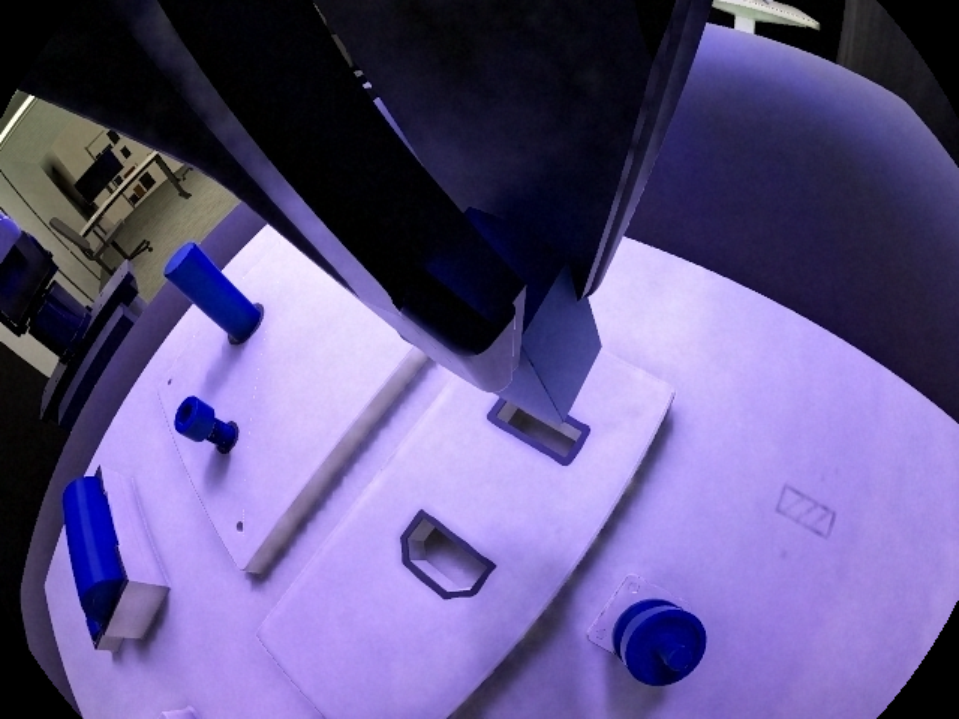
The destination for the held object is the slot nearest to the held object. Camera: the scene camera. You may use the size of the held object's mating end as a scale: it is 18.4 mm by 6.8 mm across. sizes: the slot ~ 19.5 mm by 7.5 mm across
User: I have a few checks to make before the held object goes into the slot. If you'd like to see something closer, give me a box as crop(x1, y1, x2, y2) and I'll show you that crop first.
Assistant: crop(350, 190, 700, 540)
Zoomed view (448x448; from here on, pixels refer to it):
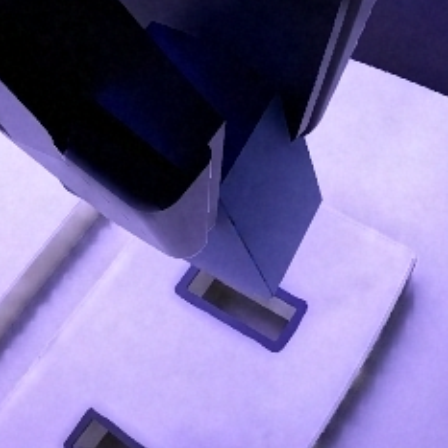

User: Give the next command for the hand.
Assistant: Swing the held object's top 6 deg left and 12 deg farther from the camera, pivoting on its bottom. Turn it 5 deg clockwise, as seen from its top. Shift the held object 3.6 mm right and 4.1 mm farther from the camera. Then slide it straight in.
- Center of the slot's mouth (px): (240,298)
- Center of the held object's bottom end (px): (192,230)
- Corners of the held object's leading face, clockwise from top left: (137,169), (282,244), (253,298), (105,217)
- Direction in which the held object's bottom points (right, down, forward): [0.08, 0.35, 0.94]
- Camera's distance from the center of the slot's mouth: 8.5 cm
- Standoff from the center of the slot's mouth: 34.8 mm
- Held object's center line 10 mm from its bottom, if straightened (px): (173,178)
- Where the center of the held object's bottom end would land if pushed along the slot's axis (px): (226,325)
